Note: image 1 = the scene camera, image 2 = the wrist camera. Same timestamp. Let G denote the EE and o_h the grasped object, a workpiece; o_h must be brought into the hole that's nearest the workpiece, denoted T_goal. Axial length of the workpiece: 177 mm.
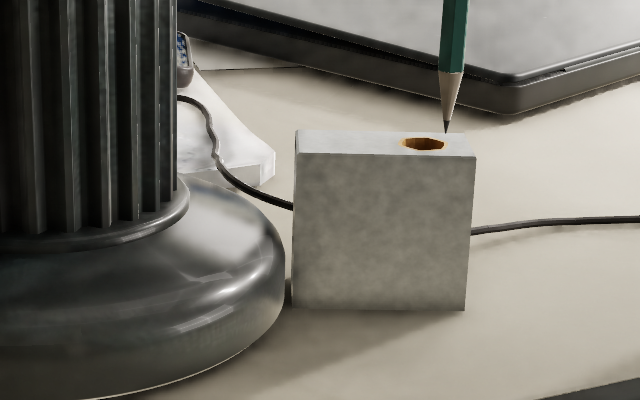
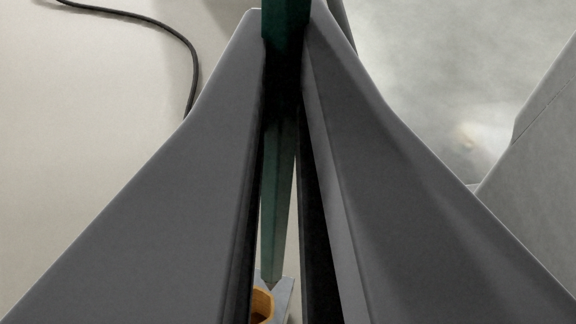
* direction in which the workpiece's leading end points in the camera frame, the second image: [-0.04, 0.51, 0.86]
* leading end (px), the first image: [445, 133]
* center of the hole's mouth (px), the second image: [254, 306]
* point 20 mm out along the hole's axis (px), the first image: [427, 74]
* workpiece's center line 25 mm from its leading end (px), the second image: [271, 265]
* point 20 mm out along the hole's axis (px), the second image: [253, 289]

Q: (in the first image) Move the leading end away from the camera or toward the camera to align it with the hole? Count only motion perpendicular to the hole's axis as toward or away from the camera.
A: away

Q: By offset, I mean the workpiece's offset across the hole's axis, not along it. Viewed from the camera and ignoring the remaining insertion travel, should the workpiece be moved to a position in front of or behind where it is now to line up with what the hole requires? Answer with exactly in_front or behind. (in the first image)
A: behind
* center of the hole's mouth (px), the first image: [423, 143]

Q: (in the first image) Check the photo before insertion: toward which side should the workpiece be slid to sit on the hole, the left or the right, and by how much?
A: The left, 6.1 mm

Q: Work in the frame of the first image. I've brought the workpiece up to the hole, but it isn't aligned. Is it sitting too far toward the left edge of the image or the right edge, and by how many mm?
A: The right edge, 6.1 mm
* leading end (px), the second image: [270, 290]
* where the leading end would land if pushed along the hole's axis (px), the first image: [444, 148]
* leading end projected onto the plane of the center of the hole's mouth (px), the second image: [270, 294]

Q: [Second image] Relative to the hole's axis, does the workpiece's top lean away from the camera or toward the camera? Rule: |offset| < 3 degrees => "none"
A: none

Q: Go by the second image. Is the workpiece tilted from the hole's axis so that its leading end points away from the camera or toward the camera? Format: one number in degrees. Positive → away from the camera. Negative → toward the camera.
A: -1
